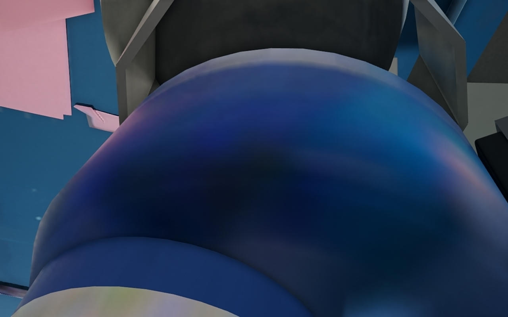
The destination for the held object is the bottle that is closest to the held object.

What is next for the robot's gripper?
Swing the held object's rear end 5.2 deg to the right and 8.8 deg further from the camera, pivoting on its leading end. Shift the held object 13.3 mm nearer to the camera. Then guide it straight on.

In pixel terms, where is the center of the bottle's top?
(287, 133)

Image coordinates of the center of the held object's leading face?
(284, 227)

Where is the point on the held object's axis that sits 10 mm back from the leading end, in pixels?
(279, 275)

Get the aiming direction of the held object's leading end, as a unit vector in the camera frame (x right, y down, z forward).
[0.14, -0.55, 0.82]

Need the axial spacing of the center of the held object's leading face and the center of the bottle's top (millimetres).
8.2 mm

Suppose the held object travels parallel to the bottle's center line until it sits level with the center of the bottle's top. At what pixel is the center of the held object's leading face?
(284, 191)

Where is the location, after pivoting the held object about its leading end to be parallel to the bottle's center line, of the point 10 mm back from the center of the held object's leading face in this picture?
(286, 282)
